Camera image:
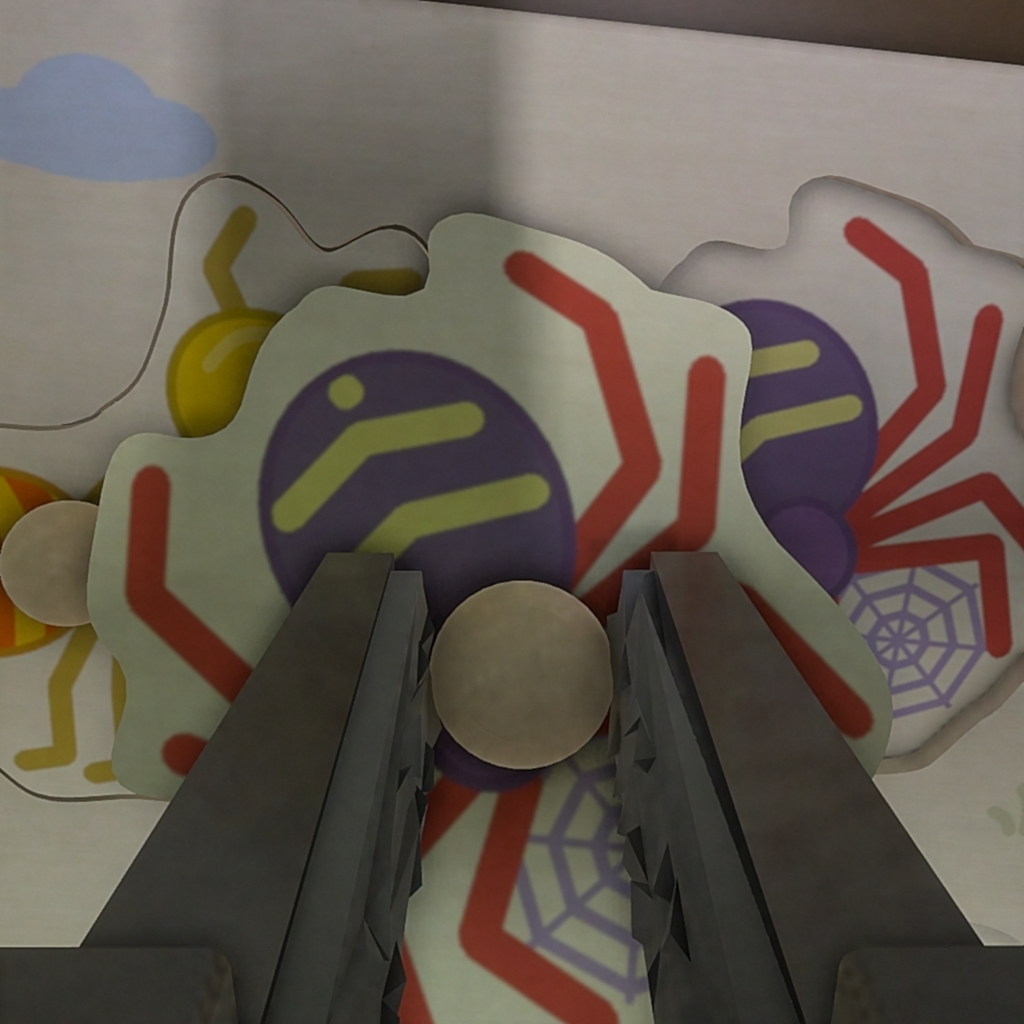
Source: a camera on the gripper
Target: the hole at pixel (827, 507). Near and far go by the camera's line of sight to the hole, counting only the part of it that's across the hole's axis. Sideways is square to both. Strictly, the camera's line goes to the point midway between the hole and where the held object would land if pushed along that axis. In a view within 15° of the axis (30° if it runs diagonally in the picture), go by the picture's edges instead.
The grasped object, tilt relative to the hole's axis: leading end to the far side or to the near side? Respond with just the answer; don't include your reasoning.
Far side

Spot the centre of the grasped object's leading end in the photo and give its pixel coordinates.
(497,624)

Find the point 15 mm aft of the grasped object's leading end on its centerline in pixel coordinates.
(496,613)

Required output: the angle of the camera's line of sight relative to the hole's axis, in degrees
22°

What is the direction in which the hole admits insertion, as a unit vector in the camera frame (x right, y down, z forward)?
[0.00, -0.25, 0.97]

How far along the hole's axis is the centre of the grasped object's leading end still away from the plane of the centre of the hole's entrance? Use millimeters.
29.4 mm

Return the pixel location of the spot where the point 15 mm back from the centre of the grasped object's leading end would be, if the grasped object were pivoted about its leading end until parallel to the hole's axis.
(494,707)

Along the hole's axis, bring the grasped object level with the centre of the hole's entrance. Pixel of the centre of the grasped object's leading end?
(501,526)
